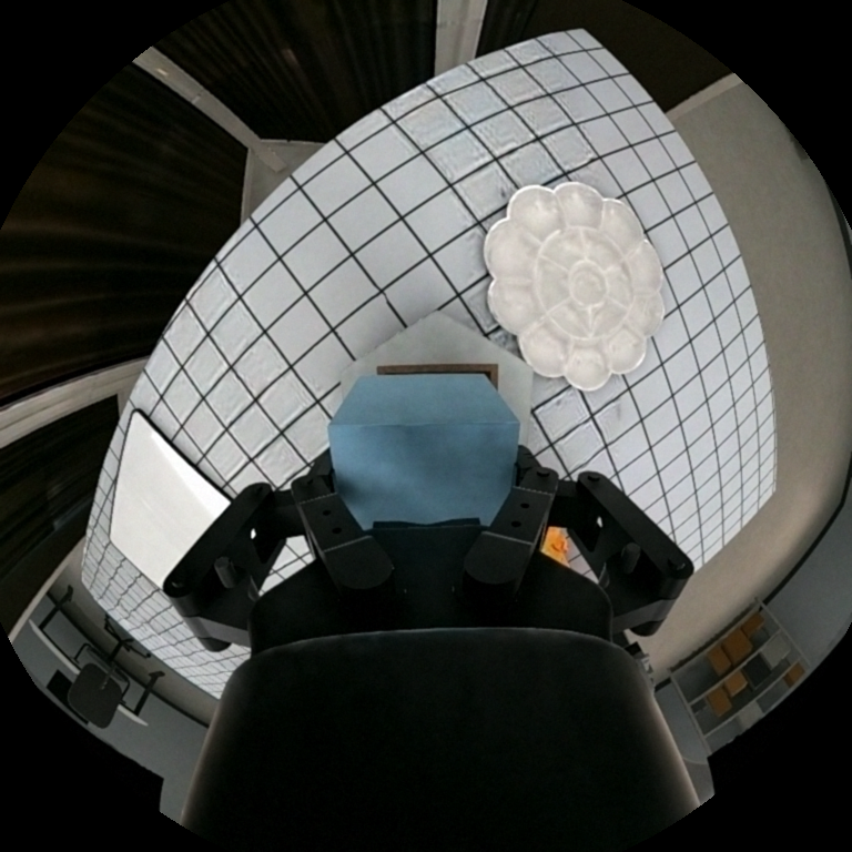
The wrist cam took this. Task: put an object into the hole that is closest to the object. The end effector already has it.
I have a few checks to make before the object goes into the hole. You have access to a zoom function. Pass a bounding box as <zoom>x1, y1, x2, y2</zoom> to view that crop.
<zoom>290, 320, 520, 550</zoom>
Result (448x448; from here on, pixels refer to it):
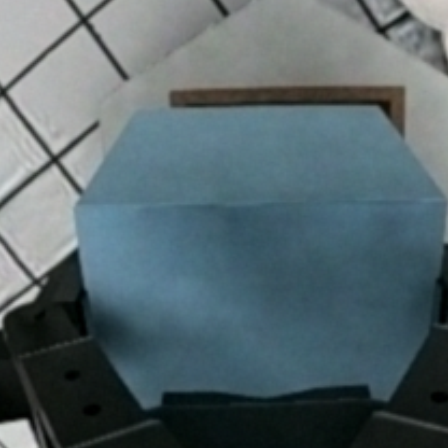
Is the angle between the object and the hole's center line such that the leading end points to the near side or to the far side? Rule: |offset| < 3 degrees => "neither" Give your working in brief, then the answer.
Leading end at x=259, y=217
50 mm back along its center line: x=262, y=304
If it were straight, that would be at x=260, y=291
The difference has a component of 13.8 px to the far side
At about 3.72 px/mm, that's 13.8 / 3.72 = 3.7 mm
Its rear end leans asin(3.7 / 50) = 4° that way, so its leading end points to the near side
Answer: Near side
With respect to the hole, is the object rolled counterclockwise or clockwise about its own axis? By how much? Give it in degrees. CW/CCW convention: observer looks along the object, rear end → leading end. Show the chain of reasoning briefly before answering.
Across its leading end, its midline runs from x=144, y=219 to x=373, y=214
Matched to the hole, that would run from x=144, y=220 to x=373, y=213
So it's rolled about 1° clockwise
Answer: 1 degree clockwise
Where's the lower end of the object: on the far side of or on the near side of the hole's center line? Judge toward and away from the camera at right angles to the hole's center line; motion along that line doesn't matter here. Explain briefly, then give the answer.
Leading end at x=259, y=217, hole at x=289, y=200
Gap along the axis ≈ 36.7 mm
Pushed straight in, it lands at x=258, y=181
Its miss has a component of 20.9 px to the near side
Scale that way ≈ 2.59 px/mm
Offset = 20.9 / 2.59 = 8.1 mm
Answer: Near side
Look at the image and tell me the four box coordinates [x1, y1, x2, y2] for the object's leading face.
[135, 104, 379, 314]
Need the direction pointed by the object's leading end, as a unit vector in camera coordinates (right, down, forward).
[-0.03, -0.40, 0.91]
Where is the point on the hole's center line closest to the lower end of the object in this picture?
x=295, y=237
